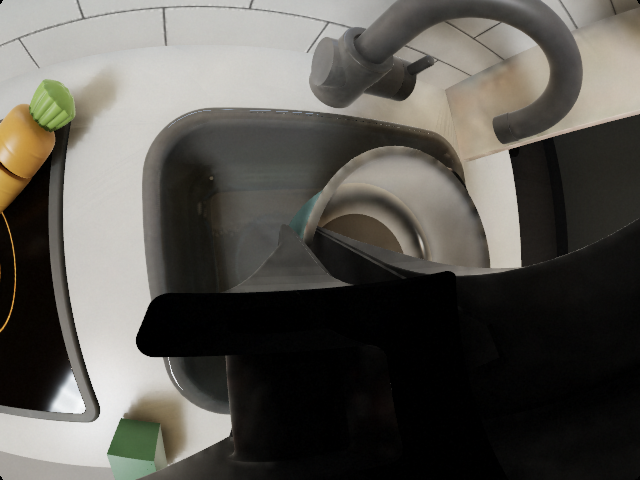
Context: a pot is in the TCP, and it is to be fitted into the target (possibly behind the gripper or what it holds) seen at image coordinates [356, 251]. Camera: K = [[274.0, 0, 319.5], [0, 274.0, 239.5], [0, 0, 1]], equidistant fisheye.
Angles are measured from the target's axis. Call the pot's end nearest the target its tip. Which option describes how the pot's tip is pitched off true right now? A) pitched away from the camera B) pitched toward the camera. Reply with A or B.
B
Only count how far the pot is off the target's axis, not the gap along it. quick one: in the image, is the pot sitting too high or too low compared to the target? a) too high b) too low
b
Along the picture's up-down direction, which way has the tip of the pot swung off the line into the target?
Downward
